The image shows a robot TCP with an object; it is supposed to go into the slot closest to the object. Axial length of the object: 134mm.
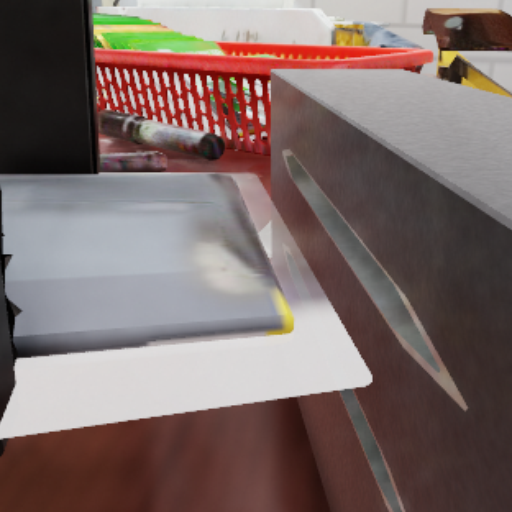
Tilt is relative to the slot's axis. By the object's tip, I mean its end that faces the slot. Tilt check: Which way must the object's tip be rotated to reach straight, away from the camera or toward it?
The tip must be rotated 3° toward the camera.
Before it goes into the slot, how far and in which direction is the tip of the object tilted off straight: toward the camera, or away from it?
3° away from the camera
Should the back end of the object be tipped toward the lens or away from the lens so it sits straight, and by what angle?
Away from the lens, 3°
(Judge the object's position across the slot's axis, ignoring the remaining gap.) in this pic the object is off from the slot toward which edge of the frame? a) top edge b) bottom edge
b
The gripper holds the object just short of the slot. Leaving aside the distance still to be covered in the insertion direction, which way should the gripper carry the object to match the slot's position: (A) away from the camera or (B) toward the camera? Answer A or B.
B
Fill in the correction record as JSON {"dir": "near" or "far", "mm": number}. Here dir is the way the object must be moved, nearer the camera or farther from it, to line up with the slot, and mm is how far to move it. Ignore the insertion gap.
{"dir": "near", "mm": 5.3}
